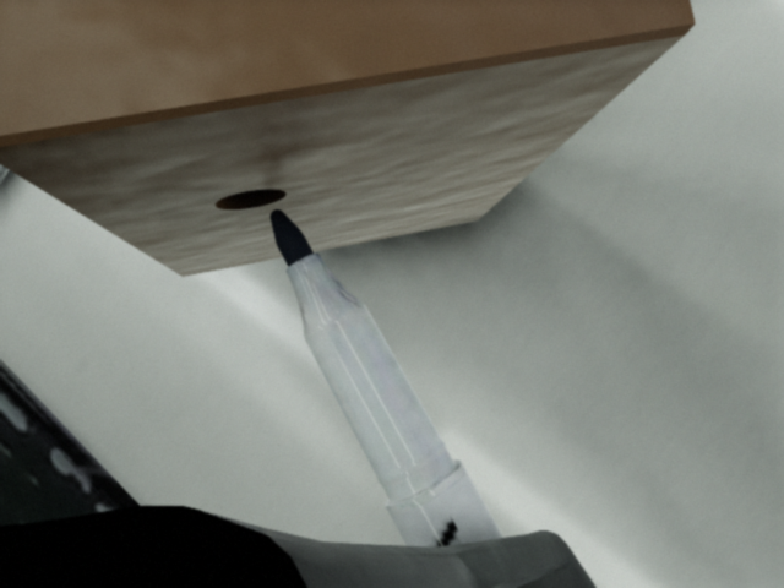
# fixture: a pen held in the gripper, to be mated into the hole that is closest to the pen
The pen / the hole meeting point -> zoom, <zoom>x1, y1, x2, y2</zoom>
<zoom>50, 50, 420, 420</zoom>
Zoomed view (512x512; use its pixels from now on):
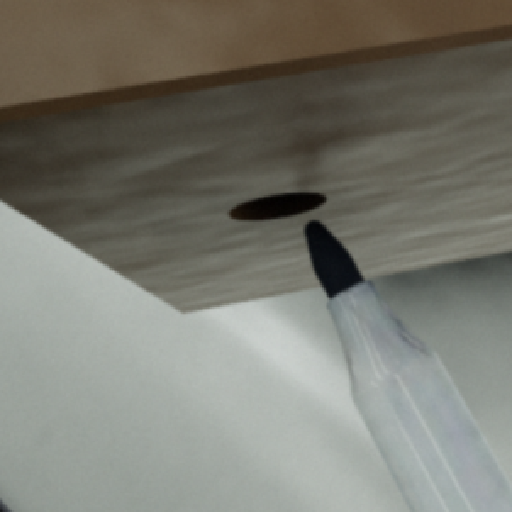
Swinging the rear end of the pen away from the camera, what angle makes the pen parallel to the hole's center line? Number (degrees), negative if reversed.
3
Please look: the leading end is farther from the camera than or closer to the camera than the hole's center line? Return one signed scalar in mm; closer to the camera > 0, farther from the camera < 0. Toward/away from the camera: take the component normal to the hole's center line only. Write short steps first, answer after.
Leading end at (309, 221), hole at (278, 207)
Gap along the axis ≈ 1.8 mm
Pushed straight in, it lands at (305, 201)
Its miss has a component of 1.0 px closer to the camera
Scale that way ≈ 2.86 px/mm
Offset = 1.0 / 2.86 = 0.3 mm
Answer: 0.3
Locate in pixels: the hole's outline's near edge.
(274, 194)
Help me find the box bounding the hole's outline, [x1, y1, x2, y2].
[228, 192, 326, 220]
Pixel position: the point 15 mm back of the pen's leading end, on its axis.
(394, 377)
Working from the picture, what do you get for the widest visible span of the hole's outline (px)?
100
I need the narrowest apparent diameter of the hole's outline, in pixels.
24
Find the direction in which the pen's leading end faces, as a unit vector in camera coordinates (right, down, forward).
[-0.48, -0.87, 0.07]
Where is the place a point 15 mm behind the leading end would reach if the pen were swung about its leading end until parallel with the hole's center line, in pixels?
(344, 395)
